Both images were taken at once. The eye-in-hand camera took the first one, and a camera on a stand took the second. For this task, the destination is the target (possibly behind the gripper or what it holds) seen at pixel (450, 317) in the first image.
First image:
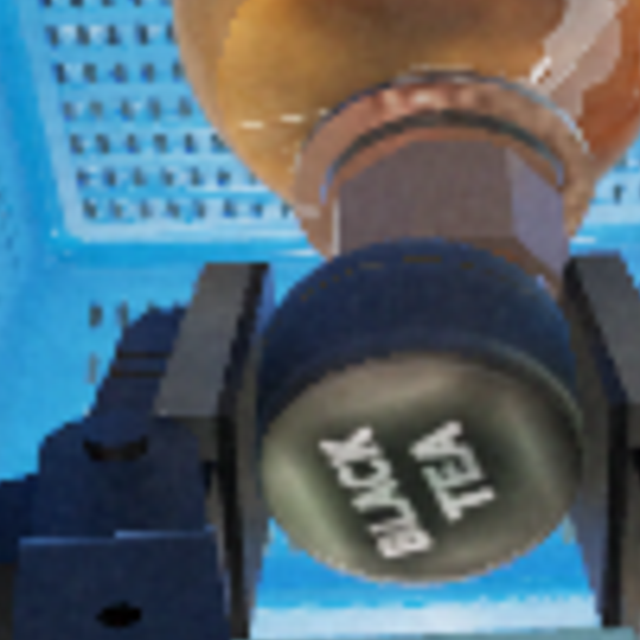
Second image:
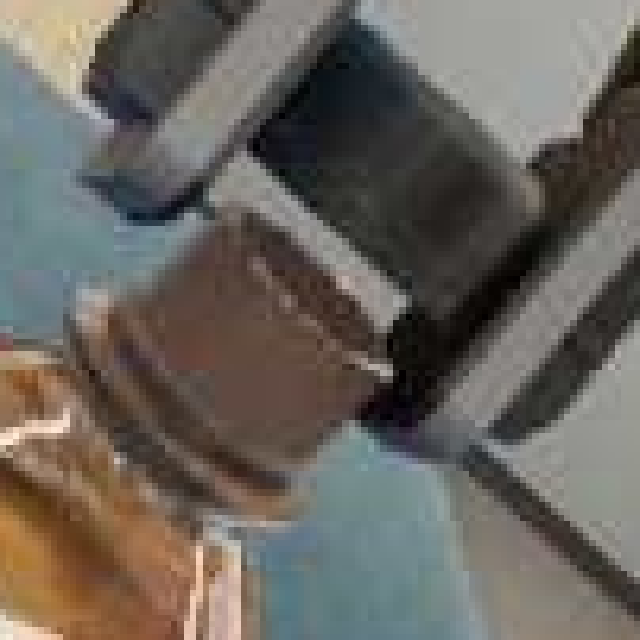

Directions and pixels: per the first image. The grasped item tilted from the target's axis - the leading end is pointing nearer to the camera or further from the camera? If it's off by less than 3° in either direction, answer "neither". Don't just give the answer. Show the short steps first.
If it were straight, the grasped item would be seen about 51° from end-on
It's seen about 39° from end-on
Its tail end leans 51 - 39 = 12° nearer to the camera, so its leading end points further from the camera
Final answer: Further
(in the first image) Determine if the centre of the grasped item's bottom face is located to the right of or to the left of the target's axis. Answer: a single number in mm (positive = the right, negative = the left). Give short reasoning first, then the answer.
Leading end at (416, 365), target at (450, 317)
Gap along the axis ≈ 5.8 mm
Pushed straight on, it lands at (414, 320)
Its miss has a component of 36.7 px to the left
Scale that way ≈ 10.25 px/mm
Offset = 36.7 / 10.25 = 3.6 mm
Final answer: -3.6
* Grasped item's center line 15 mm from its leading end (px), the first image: (420, 471)
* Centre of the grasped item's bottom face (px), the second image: (328, 225)
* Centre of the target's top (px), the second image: (312, 287)
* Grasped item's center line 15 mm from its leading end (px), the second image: (432, 113)
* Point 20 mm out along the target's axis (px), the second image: (458, 149)
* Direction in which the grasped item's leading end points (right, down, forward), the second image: [-0.68, 0.74, 0.02]
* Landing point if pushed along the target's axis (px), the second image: (287, 265)
